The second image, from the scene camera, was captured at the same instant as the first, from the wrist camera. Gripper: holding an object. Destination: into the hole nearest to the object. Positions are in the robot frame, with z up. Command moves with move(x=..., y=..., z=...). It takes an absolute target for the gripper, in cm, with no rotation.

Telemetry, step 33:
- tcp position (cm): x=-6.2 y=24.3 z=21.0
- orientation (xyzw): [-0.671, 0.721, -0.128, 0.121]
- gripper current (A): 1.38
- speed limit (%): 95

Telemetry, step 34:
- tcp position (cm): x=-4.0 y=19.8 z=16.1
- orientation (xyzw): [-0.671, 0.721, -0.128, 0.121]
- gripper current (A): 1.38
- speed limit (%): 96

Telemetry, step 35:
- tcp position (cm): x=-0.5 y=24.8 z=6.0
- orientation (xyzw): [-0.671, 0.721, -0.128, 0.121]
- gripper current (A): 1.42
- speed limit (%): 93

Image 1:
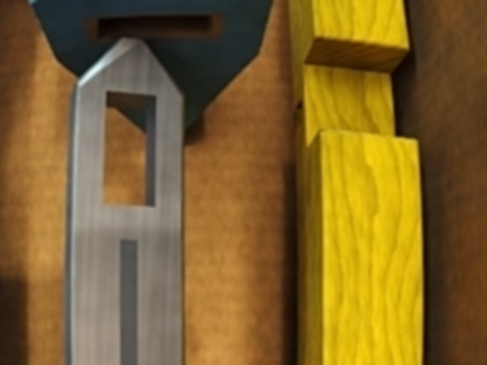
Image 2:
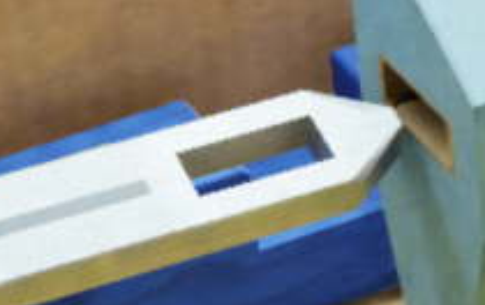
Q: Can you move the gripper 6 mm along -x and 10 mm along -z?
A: move(x=-1.1, y=24.8, z=5.0)
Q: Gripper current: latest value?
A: 1.42 A
